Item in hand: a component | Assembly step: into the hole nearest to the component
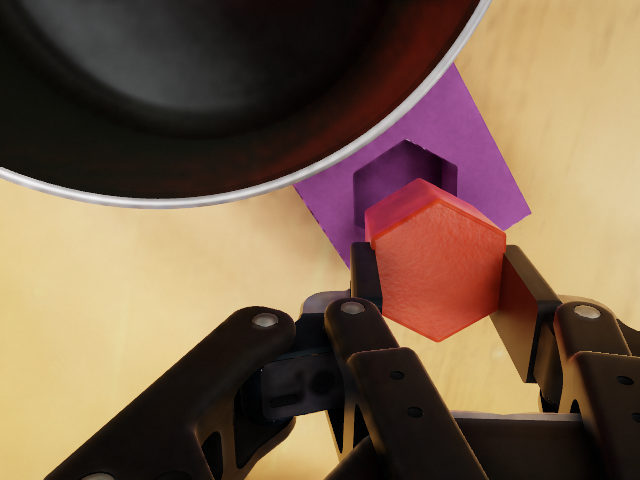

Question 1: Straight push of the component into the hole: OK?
No. Swing the component's tail end 9° right and 3° down in the image, pivoting on its leading end. Move the component 2 mm left and 11 mm up in the image. Then push it straight in.
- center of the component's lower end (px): x=418, y=238
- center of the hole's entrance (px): x=405, y=199
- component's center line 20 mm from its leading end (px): x=427, y=254
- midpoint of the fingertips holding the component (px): x=432, y=271
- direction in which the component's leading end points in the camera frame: [0.03, -0.25, 0.97]
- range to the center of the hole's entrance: 20.2 cm
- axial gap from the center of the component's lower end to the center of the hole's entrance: 10 mm
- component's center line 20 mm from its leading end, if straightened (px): x=437, y=256
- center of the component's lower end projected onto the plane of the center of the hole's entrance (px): x=410, y=229
